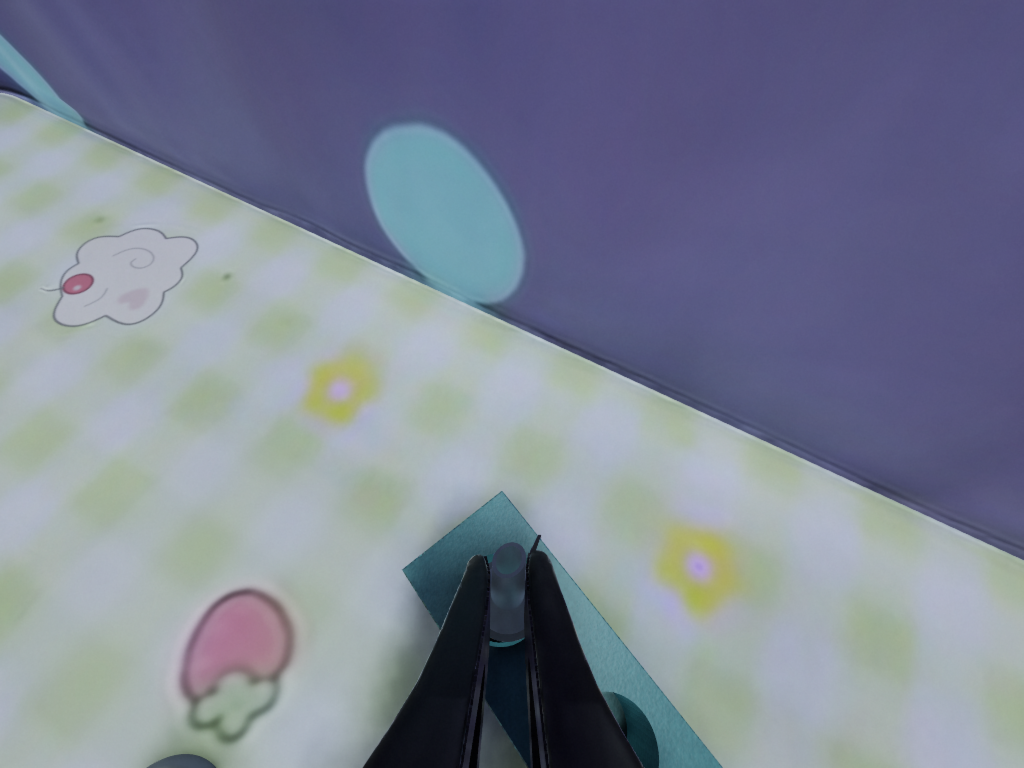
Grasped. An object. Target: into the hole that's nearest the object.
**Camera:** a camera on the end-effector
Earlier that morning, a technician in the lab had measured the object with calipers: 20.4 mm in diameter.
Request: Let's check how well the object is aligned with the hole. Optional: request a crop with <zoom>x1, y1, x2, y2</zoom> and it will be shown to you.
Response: <zoom>370, 520, 580, 730</zoom>
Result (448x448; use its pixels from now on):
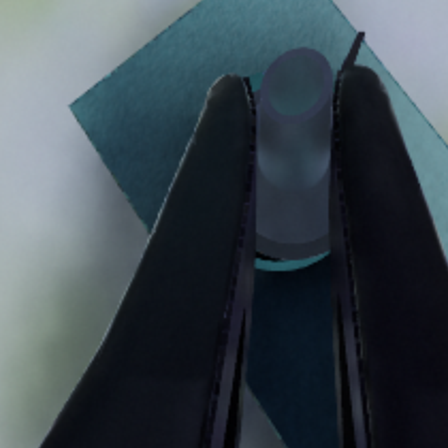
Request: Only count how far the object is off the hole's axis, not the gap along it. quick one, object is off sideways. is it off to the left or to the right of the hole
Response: to the right
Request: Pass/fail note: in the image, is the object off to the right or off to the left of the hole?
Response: Off to the right
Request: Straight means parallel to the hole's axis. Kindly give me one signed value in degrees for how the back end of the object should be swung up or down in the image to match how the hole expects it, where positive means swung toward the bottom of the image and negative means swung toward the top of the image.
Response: +5°
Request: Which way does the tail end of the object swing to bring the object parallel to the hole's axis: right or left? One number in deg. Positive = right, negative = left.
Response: 1
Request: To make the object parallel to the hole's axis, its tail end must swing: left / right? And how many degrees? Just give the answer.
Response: right, 1°
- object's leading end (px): [293, 167]
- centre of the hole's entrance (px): [279, 165]
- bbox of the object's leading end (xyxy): [213, 82, 373, 260]
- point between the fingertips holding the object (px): [295, 105]
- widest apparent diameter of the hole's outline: 201 px
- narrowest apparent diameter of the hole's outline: 180 px
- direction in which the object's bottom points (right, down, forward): [-0.01, 0.57, 0.82]
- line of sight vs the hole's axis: 3°
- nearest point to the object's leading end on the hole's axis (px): [279, 164]
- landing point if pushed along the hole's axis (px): [293, 167]
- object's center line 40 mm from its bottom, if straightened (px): [302, 144]
